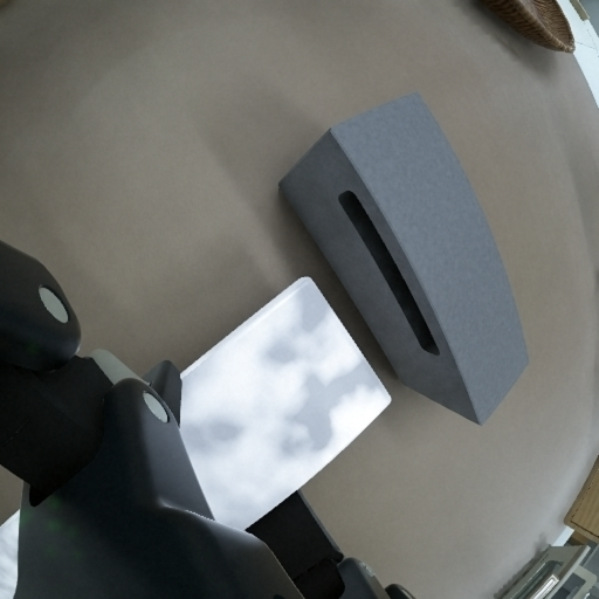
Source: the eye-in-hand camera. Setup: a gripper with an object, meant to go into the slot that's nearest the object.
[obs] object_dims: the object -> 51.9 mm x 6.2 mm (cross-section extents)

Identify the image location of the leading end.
x=353, y=343

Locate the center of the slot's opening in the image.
x=395, y=280

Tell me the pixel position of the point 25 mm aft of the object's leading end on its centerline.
x=292, y=398

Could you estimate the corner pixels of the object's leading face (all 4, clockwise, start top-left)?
x=302, y=275, x=310, y=273, x=395, y=400, x=384, y=395

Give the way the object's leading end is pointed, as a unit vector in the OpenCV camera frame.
[0.74, -0.61, 0.28]

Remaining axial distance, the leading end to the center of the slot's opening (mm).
16.1 mm

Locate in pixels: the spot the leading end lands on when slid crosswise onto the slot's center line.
x=352, y=317

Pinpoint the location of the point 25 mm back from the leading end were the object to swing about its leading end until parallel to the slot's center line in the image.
x=289, y=395

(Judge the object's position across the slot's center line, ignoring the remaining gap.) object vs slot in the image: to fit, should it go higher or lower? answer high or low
high

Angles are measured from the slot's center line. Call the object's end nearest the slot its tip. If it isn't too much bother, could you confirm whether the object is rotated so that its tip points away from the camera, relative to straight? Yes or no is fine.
Yes

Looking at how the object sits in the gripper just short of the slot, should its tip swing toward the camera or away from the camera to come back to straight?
Its tip should swing 5° toward the camera.

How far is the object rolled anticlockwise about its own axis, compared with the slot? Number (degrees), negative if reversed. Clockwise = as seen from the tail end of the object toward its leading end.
2

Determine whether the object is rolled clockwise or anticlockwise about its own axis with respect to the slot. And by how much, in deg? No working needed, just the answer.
2° anticlockwise

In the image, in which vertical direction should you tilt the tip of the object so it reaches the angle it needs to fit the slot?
Down

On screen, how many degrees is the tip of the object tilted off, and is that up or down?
3°, up

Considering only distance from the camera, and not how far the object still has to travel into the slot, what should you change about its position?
Move it closer to the camera

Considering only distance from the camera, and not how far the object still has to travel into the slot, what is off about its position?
It is too far from the camera
